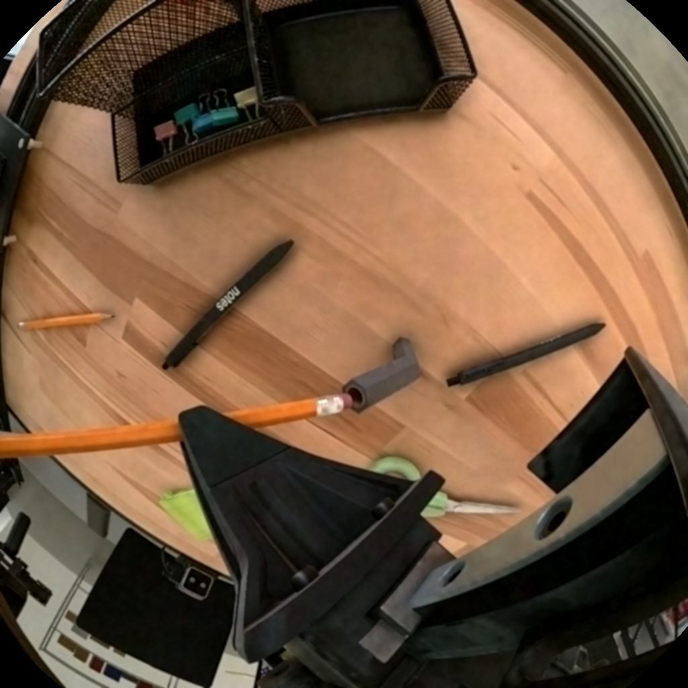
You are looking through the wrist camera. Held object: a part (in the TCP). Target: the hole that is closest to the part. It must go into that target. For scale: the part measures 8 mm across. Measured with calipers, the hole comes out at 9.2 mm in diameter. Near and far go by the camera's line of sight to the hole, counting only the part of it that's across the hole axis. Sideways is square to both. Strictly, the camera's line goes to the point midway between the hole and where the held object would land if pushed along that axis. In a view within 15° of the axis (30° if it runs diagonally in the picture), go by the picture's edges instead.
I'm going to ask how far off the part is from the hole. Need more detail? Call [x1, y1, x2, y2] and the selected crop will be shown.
[270, 360, 370, 460]
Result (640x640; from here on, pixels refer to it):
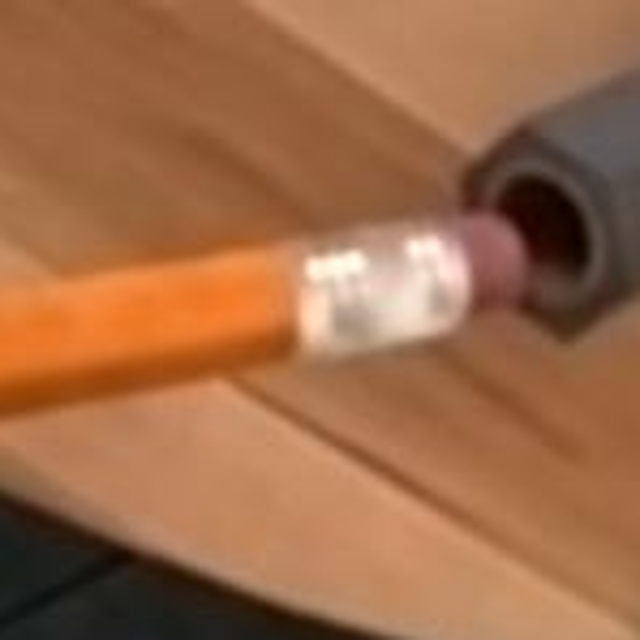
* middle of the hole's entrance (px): (541,234)
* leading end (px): (501,260)
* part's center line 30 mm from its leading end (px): (106,338)
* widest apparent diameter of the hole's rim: 130 px
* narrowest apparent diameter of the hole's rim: 92 px
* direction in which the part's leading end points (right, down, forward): [0.81, -0.06, 0.59]
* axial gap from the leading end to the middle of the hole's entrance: 5 mm
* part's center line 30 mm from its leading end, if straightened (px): (169,418)

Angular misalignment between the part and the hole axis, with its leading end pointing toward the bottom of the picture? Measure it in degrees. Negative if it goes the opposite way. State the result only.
12

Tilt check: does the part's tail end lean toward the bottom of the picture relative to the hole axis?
no

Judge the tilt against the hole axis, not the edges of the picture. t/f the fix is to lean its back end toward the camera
true

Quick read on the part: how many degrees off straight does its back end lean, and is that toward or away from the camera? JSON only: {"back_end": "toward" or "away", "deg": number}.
{"back_end": "away", "deg": 8}
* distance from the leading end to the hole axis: 0 mm
